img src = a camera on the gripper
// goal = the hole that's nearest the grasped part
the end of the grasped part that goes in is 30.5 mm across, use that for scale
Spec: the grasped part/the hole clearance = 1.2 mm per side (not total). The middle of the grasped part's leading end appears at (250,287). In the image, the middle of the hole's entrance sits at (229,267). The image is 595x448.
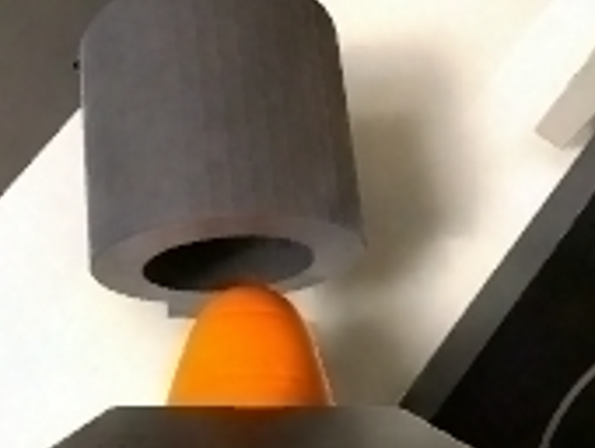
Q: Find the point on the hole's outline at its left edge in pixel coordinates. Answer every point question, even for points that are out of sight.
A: (142,275)
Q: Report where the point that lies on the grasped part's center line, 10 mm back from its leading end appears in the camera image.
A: (250,340)
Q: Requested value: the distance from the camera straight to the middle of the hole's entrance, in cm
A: 13.2 cm
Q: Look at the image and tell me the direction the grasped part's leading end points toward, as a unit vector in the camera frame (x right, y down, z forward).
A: [0.01, -0.98, 0.22]
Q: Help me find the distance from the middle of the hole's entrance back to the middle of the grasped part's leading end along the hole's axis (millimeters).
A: 5
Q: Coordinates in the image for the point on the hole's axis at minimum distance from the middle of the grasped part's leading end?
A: (231,292)
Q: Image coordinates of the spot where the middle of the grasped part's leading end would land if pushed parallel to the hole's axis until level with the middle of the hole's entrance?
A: (248,262)
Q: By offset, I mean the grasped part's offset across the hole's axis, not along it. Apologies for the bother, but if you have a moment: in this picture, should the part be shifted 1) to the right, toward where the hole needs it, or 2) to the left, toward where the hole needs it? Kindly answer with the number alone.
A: 2
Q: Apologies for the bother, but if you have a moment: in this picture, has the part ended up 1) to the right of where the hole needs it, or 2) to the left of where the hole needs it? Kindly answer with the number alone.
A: 1
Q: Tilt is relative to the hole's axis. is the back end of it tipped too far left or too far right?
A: left
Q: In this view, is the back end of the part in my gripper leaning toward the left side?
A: Yes
